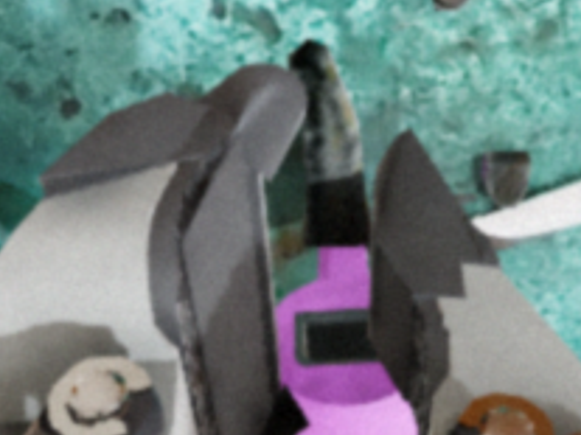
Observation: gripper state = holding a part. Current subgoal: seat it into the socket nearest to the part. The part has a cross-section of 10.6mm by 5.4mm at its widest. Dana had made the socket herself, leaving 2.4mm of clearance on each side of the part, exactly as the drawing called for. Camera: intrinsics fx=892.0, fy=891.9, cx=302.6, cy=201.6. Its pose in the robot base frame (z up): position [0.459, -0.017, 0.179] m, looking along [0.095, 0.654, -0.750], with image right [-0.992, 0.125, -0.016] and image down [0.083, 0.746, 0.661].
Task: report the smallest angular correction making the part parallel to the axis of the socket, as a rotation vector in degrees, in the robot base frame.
[12, 0, -1]
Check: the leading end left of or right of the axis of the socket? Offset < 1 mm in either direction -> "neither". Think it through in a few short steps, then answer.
Leading end at [336, 236], socket at [347, 335]
Gap along the axis ≈ 27.4 mm
Pushed straight in, it lands at [346, 351]
Its miss has a component of 2.2 px left
Scale that way ≈ 5.76 px/mm
Offset = 2.2 / 5.76 = 0.4 mm
Answer: neither
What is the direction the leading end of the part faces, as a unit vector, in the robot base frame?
[0.03, 0.98, -0.22]
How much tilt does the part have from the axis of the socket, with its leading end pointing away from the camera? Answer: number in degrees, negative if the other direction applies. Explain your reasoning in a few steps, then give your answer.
If it were straight, the part would be seen about 46° from end-on
It's seen about 34° from end-on
Its back end leans 46 - 34 = 12° closer to the camera, so its leading end points farther from the camera
Answer: 12
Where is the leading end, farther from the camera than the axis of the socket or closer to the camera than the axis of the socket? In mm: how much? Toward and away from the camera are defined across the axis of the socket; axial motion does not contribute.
Closer, 3.5 mm
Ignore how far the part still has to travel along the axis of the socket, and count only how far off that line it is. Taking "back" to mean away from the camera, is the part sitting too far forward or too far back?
too far forward
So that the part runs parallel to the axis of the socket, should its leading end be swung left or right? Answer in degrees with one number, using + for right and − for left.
-1
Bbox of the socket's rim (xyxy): [303, 311, 392, 360]
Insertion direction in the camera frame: [0.09, 0.75, 0.66]
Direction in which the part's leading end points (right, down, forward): [0.10, 0.59, 0.80]
